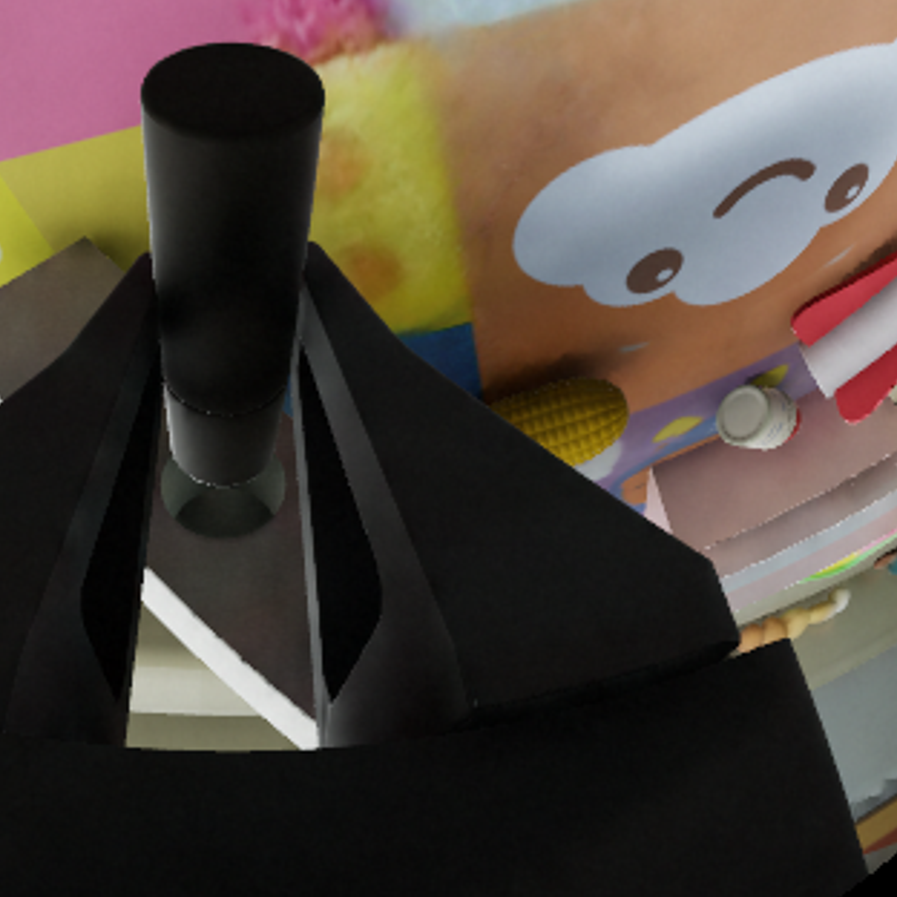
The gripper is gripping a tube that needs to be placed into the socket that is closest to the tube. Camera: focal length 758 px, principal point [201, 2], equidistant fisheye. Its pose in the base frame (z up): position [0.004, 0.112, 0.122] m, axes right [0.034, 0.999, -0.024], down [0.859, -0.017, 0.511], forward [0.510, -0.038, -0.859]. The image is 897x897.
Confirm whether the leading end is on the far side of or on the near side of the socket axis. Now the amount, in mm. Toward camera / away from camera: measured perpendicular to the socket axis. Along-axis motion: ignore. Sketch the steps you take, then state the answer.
Leading end at [223, 444], socket at [223, 483]
Gap along the axis ≈ 17.2 mm
Pushed straight in, it lands at [224, 481]
Its miss has a component of 1.4 px to the far side
Scale that way ≈ 4.52 px/mm
Offset = 1.4 / 4.52 = 0.3 mm
=> 0.3 mm to the far side

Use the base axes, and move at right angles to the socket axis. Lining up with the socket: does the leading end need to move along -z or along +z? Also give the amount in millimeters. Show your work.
Move right ≈ -0.2 mm, along [0.00, 1.00, -0.03]
Move to the far side ≈ -0.3 mm, along [0.00, -0.03, -1.00]
z: -0.2 × -0.03 + -0.3 × -1.0 = 0.3 mm
=> 0.3 mm +z

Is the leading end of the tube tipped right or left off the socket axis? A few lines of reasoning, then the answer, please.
Leading end at [223, 444]
50 mm back along its center line: [229, 245]
If it were straight, that would be at [218, 271]
The difference has a component of 12.0 px right
At about 7.92 px/mm, that's 12.0 / 7.92 = 1.5 mm
Its back end leans asin(1.5 / 50) = 2° that way, so its leading end points left
=> left

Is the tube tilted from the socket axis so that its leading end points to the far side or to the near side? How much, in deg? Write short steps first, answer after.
If it were straight, the tube would be seen about 26° from end-on
It's seen about 31° from end-on
Its back end leans 31 - 26 = 5° to the far side, so its leading end points to the near side
=> 5° to the near side

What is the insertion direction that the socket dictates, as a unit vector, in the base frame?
[1.00, 0.00, 0.00]

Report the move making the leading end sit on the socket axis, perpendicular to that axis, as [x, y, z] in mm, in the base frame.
[0.0, -0.2, 0.3]

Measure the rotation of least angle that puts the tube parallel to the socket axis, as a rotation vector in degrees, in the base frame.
[0, 5, 2]
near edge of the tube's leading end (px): [224, 488]
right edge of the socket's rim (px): [285, 480]
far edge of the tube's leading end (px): [221, 404]
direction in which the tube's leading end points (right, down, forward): [0.00, 0.90, 0.43]
